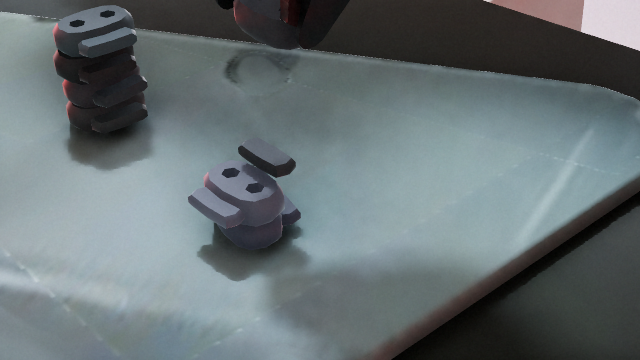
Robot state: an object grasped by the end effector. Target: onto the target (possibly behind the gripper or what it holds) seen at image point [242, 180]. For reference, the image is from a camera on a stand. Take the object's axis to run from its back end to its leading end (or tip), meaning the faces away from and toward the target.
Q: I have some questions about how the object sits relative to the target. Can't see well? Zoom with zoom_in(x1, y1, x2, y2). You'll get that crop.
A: zoom_in(130, 0, 410, 280)
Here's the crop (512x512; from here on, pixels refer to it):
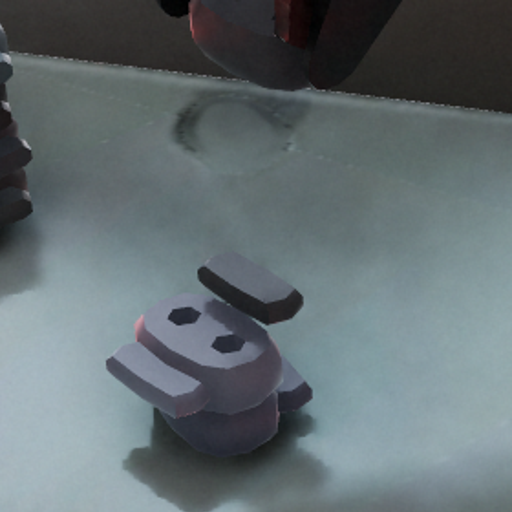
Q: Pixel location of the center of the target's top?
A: (205, 329)
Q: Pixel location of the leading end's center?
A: (269, 56)
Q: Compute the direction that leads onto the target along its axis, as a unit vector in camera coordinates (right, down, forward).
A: [0.03, 0.82, 0.57]
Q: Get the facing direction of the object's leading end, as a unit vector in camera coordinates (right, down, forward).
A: [0.03, 0.81, 0.58]
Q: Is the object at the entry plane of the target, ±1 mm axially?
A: No
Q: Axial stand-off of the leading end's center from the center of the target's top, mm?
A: 34.8 mm
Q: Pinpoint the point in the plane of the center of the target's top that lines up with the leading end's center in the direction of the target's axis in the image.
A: (283, 291)
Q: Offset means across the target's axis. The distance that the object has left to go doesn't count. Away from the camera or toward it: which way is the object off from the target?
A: away
